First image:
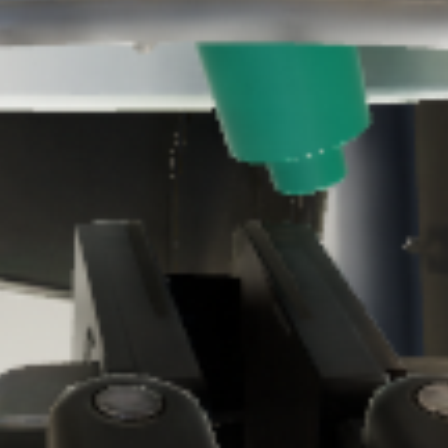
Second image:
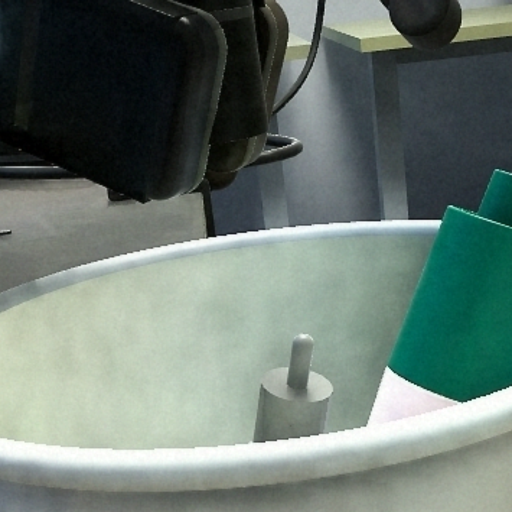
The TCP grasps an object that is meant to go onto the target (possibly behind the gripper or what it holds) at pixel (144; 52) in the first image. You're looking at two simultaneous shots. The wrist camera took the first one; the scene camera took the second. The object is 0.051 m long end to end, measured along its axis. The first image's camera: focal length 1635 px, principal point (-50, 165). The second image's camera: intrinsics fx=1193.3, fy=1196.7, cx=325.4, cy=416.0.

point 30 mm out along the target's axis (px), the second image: (274, 79)
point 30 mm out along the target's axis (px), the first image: (151, 332)
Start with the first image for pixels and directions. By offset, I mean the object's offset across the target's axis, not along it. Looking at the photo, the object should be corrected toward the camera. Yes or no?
No
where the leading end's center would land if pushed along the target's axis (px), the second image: (242, 326)
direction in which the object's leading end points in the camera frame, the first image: [-0.01, -1.00, 0.03]
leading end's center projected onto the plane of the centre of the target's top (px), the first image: (181, 43)
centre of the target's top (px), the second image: (302, 335)
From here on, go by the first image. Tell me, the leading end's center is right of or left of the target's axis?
right
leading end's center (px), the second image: (218, 136)
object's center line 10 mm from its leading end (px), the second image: (205, 48)
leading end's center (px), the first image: (186, 276)
